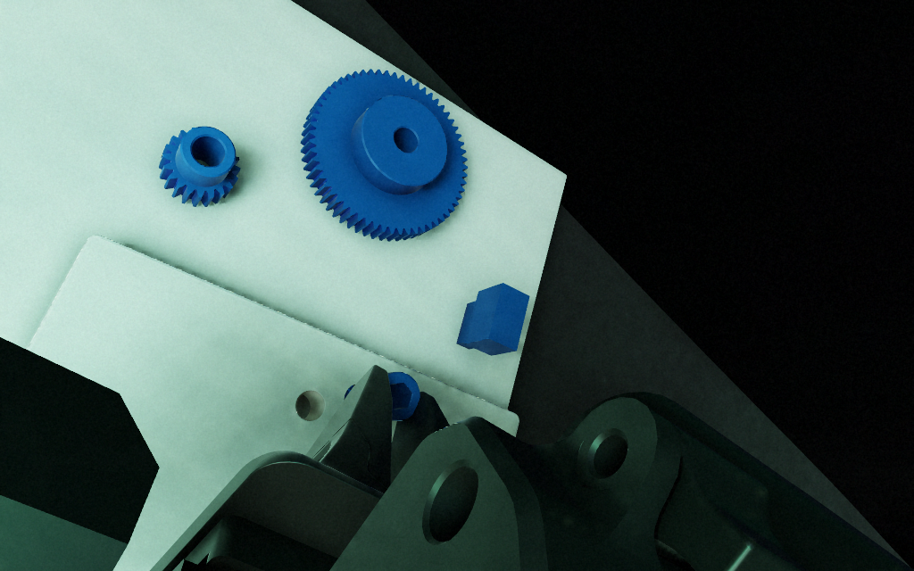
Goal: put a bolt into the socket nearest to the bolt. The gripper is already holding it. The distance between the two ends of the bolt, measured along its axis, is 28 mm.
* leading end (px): (356, 398)
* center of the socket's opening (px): (310, 405)
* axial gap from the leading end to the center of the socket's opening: 12.7 mm
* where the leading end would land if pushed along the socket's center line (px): (341, 400)
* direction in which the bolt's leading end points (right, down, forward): [-0.52, 0.16, 0.84]
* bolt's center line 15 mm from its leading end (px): (377, 397)
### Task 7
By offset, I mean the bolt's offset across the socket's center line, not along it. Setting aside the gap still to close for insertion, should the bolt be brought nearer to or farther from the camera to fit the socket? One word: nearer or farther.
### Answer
nearer
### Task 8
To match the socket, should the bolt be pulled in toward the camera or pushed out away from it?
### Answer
Pulled in
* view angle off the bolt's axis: 23 degrees
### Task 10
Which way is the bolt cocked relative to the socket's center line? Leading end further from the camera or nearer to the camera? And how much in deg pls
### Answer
nearer, 1 degree
